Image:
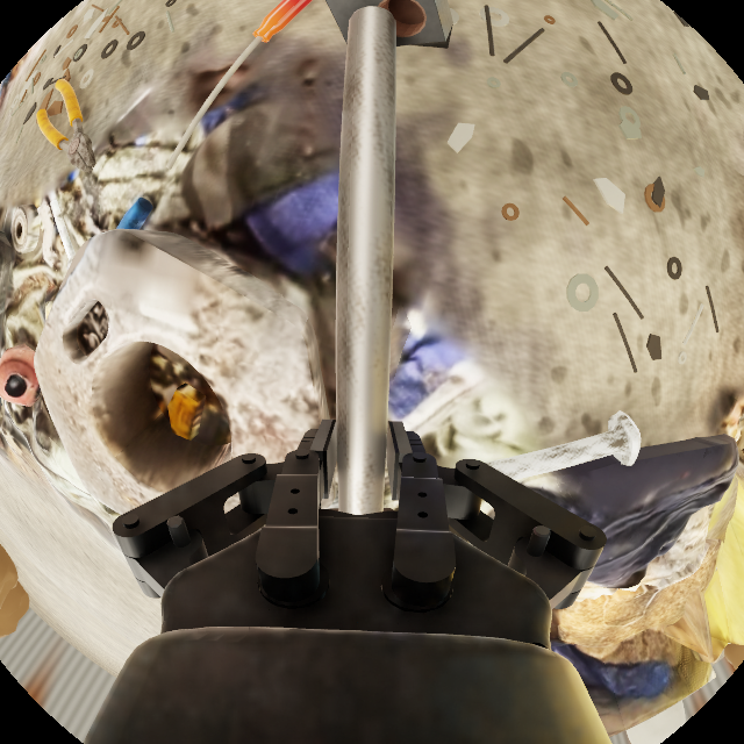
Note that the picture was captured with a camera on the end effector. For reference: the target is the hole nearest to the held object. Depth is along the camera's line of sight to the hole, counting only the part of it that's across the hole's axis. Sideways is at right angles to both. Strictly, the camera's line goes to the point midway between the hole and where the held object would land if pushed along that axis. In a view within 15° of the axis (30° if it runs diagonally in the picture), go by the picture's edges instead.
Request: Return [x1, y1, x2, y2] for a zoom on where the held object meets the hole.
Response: [260, 0, 480, 220]
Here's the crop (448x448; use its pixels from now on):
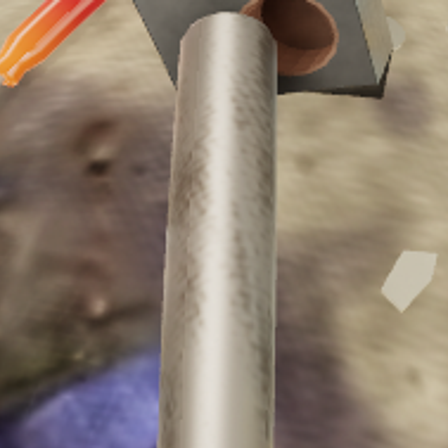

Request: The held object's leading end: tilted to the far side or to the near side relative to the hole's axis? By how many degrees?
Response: Near side, 15 deg

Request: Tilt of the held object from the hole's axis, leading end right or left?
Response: Left

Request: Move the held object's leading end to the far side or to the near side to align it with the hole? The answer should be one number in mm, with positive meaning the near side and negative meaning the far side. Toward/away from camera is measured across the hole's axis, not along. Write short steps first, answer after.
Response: Leading end at [228, 39], hole at [285, 34]
Gap along the axis ≈ 5.7 mm
Pushed straight in, it lands at [234, 34]
Its miss has a component of 29.7 px to the far side
Scale that way ≈ 3.58 px/mm
Offset = 29.7 / 3.58 = 8.3 mm
Final answer: 8.3

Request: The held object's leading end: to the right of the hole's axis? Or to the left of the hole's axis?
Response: Left

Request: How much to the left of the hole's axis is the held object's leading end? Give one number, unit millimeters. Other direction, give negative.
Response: 8.9
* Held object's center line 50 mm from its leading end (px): [223, 186]
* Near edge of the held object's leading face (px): [257, 17]
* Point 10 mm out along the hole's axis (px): [276, 43]
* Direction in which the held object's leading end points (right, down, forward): [0.02, -0.96, -0.26]
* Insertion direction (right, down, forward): [0.26, -0.95, 0.19]
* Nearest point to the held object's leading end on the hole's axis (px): [280, 39]
